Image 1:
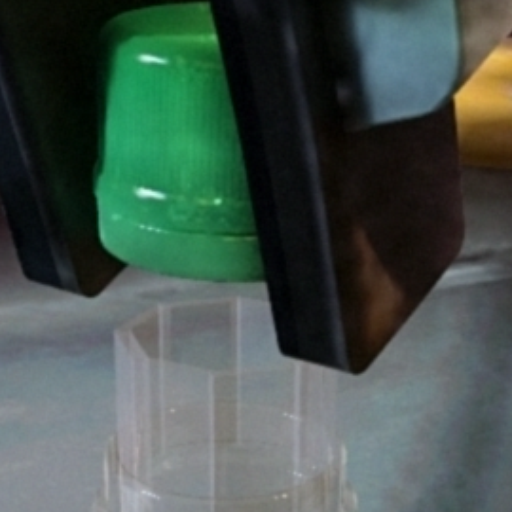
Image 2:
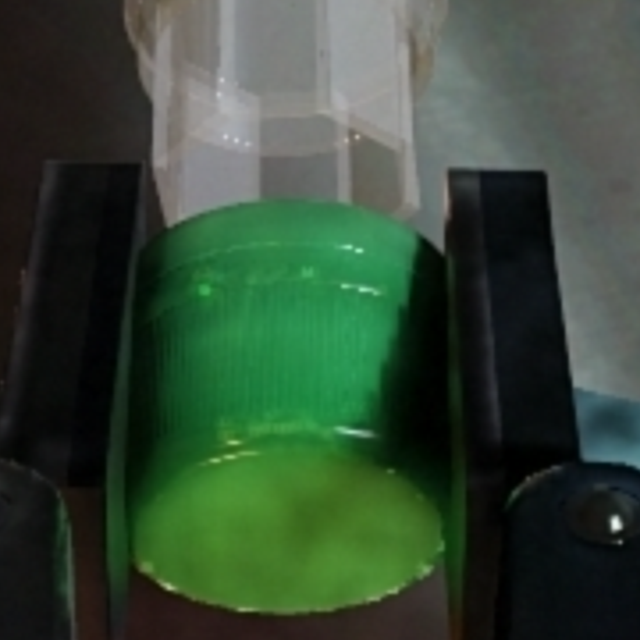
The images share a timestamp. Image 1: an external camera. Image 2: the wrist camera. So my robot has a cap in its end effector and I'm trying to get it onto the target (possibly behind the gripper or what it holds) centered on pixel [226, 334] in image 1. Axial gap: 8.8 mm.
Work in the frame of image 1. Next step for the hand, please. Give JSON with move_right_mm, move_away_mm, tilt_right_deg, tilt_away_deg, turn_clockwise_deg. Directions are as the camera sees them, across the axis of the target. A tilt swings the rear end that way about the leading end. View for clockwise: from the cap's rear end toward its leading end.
{"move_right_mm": -1.1, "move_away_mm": -1.7, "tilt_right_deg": -1, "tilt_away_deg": 0, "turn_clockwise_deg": 0}
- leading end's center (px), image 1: (237, 238)
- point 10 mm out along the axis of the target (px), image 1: (225, 231)
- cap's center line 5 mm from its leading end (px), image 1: (238, 186)
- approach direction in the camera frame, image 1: [-0.03, 0.92, 0.38]
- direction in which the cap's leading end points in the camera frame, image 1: [-0.04, 0.92, 0.38]
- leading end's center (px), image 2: (289, 298)
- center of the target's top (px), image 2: (287, 186)
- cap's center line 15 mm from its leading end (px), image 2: (289, 475)
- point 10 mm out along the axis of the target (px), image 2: (288, 296)
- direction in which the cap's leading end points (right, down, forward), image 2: [-0.05, -0.75, 0.66]
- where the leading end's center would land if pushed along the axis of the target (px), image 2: (288, 202)
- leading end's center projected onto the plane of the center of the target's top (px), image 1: (237, 327)
